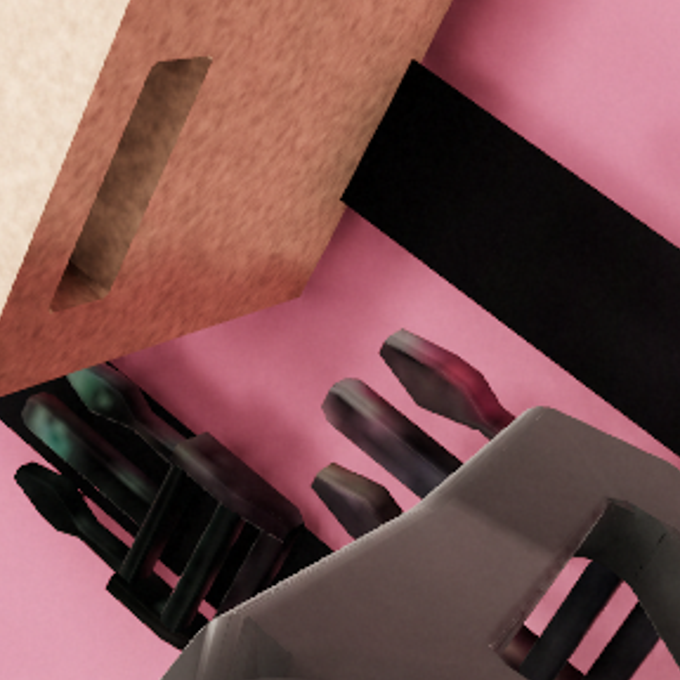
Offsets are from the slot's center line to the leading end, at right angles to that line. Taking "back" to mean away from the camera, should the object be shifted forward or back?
forward
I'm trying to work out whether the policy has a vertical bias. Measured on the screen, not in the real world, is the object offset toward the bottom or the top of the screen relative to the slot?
Bottom
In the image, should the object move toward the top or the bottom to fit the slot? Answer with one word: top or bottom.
top
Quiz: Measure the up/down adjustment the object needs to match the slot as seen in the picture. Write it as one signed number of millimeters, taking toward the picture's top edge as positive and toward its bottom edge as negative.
+2.7 mm
